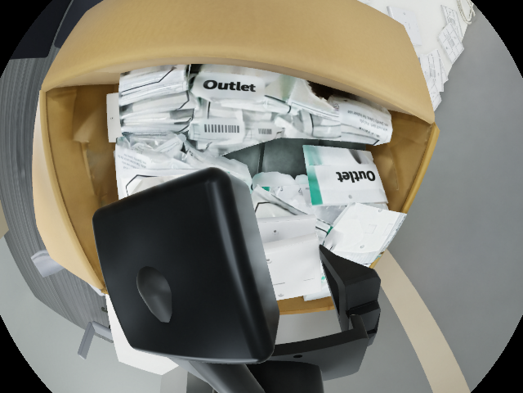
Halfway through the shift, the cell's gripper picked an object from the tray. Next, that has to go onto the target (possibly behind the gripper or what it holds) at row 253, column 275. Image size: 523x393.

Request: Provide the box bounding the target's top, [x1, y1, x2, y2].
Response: [233, 219, 316, 278]
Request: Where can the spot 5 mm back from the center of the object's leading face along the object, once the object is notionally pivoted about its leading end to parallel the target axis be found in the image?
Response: (275, 276)
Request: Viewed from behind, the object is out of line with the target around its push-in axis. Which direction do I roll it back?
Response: Clockwise
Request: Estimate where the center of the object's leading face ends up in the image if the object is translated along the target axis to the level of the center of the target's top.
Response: (270, 249)
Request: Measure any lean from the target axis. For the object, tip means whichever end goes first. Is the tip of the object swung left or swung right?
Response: It's swung right.
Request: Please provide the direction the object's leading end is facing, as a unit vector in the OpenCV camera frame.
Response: [-0.02, -0.54, 0.84]
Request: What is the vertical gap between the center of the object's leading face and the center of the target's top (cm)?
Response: 3.37 cm
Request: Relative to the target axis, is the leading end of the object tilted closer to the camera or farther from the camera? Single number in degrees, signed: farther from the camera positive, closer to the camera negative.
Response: -3
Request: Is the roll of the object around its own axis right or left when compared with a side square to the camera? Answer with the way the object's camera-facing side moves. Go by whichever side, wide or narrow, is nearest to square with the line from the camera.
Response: left
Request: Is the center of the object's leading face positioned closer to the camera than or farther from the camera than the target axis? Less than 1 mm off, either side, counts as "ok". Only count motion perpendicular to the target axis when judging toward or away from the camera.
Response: closer
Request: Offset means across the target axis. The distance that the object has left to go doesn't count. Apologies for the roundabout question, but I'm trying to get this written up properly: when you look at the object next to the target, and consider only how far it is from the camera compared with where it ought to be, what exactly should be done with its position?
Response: Move it farther from the camera
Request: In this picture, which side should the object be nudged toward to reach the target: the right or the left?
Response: It should be nudged toward the right.
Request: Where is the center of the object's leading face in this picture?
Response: (274, 273)
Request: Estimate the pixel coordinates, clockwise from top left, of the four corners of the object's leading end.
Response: (214, 251), (316, 232), (320, 285), (245, 298)
